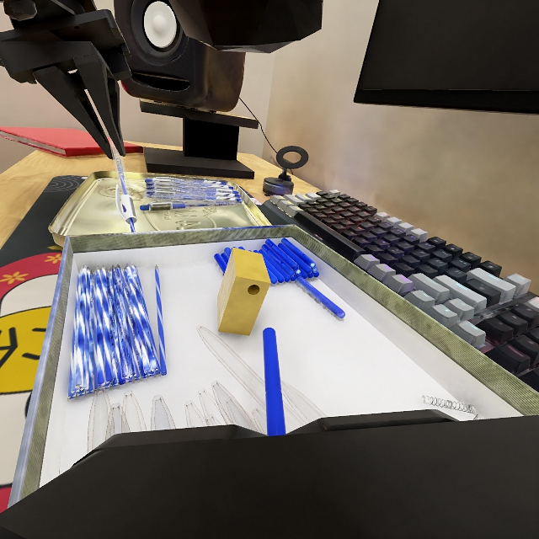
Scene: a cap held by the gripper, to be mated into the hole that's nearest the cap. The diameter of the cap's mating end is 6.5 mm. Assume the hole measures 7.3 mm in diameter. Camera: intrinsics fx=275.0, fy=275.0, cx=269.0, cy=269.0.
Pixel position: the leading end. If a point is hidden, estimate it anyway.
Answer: (269, 331)

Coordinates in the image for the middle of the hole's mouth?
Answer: (253, 289)

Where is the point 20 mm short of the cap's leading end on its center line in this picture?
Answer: (271, 364)

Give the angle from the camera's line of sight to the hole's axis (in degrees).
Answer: 36

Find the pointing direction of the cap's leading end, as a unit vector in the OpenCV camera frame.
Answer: [-0.05, -0.51, 0.86]

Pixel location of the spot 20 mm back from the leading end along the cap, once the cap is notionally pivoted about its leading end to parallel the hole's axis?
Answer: (276, 363)

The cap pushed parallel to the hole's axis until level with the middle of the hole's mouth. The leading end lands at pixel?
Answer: (259, 291)

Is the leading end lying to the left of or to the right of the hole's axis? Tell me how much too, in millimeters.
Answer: 3.0 mm right

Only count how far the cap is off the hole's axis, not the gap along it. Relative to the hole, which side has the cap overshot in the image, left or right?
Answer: Right

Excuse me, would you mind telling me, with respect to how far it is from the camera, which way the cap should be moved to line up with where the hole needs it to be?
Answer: Nearer the camera

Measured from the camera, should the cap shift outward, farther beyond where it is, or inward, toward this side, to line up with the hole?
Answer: Inward

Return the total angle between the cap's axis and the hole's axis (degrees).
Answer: 7
